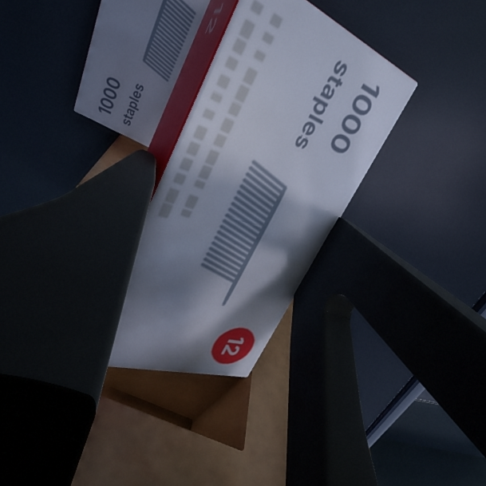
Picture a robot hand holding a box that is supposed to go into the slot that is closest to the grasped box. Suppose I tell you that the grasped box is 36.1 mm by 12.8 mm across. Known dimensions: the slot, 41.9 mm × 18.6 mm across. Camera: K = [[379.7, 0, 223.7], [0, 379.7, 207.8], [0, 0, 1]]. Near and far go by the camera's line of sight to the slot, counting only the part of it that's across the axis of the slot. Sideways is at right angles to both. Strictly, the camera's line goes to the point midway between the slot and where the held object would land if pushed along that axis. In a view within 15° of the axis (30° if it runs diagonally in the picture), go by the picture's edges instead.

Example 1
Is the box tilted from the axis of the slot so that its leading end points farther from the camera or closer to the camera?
closer
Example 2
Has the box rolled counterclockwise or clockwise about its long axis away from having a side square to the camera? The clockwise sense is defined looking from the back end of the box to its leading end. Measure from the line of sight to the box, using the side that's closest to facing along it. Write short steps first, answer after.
Across its leading end, its midline runs from (77, 339) to (236, 356)
Square to the camera, that would run from (89, 309) to (243, 389)
So it's rolled about 31° counterclockwise
Answer: counterclockwise
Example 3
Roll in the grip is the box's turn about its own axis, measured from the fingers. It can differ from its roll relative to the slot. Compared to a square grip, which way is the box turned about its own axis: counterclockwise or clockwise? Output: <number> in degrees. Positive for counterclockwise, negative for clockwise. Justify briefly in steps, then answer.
Across its leading end, its midline runs from (77, 339) to (236, 356)
Square in the fingers, that would run from (79, 325) to (241, 369)
So it's rolled about 13° counterclockwise
Answer: +13
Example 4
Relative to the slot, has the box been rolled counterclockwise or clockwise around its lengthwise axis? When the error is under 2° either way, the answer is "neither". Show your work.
Across its leading end, its midline runs from (77, 339) to (236, 356)
Matched to the slot, that would run from (82, 317) to (243, 378)
So it's rolled about 21° counterclockwise
Answer: counterclockwise
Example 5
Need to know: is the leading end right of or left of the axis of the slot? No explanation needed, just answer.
left
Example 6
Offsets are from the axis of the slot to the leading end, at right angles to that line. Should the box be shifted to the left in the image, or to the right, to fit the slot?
It should be shifted to the right.
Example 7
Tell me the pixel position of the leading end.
(165, 349)
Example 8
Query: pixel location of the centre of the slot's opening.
(165, 372)
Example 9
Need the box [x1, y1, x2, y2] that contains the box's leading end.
[76, 317, 247, 378]
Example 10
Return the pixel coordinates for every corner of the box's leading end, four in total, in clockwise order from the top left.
(76, 317), (226, 337), (247, 378), (78, 365)
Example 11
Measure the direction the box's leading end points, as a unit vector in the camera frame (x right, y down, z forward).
[-0.43, 0.87, 0.24]
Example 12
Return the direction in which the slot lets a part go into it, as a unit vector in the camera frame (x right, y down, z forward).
[-0.45, 0.67, 0.59]
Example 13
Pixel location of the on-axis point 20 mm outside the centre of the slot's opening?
(203, 328)
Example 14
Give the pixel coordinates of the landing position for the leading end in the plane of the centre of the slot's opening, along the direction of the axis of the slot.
(153, 364)
